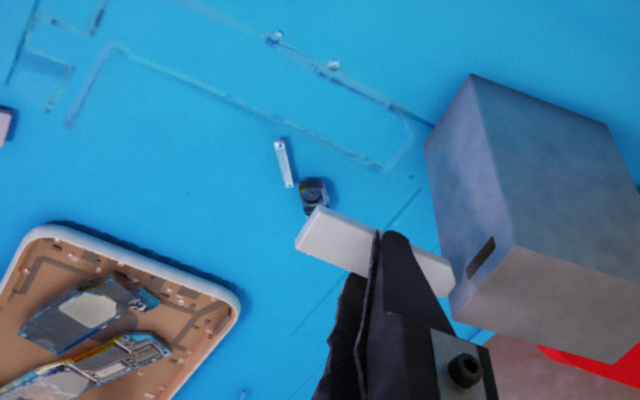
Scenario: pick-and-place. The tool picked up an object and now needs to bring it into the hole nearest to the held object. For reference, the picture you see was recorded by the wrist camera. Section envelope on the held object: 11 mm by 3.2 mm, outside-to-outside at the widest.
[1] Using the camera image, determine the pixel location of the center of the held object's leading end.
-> x=451, y=286
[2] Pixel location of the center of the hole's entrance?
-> x=480, y=258
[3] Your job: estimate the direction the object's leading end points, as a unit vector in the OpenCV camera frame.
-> [0.87, 0.37, 0.33]
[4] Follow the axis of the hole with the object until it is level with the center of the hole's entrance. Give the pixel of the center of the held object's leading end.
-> x=456, y=287
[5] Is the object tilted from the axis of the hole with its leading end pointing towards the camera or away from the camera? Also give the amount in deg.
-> away, 4°
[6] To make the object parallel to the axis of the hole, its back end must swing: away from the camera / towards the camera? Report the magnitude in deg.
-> away, 4°
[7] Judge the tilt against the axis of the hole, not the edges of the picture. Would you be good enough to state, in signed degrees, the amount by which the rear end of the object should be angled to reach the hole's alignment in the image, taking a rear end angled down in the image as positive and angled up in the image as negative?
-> +6°
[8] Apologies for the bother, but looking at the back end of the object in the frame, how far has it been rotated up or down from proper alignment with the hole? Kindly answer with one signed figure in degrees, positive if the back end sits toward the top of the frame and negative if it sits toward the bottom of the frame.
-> +6°
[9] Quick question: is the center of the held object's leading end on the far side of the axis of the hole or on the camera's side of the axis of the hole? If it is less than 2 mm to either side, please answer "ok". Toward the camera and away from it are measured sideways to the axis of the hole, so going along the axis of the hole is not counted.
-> far side
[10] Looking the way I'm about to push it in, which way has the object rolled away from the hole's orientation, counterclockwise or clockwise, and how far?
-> Counterclockwise, 12°.
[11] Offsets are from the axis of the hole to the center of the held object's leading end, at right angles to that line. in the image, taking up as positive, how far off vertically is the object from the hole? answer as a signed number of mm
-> -7.9 mm
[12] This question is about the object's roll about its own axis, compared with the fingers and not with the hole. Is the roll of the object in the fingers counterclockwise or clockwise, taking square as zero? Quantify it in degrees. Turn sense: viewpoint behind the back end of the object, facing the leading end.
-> counterclockwise, 12°
